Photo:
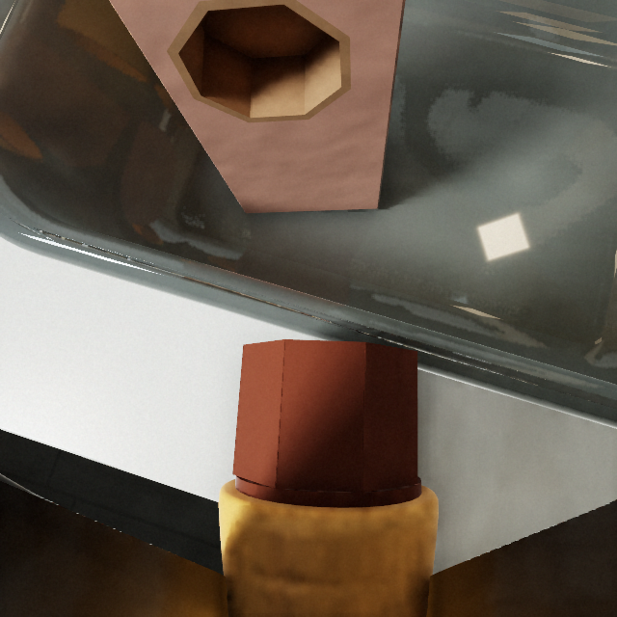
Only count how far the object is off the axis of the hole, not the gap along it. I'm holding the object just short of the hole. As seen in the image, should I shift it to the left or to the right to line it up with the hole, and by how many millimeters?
To the left, 13.5 mm

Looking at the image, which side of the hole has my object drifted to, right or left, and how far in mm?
Right, 13.5 mm

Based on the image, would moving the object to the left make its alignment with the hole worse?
No

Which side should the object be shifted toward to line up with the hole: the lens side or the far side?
the far side

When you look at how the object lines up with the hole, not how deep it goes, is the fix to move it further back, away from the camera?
Yes

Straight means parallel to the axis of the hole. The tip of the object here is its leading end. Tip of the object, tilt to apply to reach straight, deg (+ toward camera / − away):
2°

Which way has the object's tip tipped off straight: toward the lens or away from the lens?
Away from the lens, by 2°.

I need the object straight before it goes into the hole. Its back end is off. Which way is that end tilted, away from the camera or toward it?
Toward the camera.
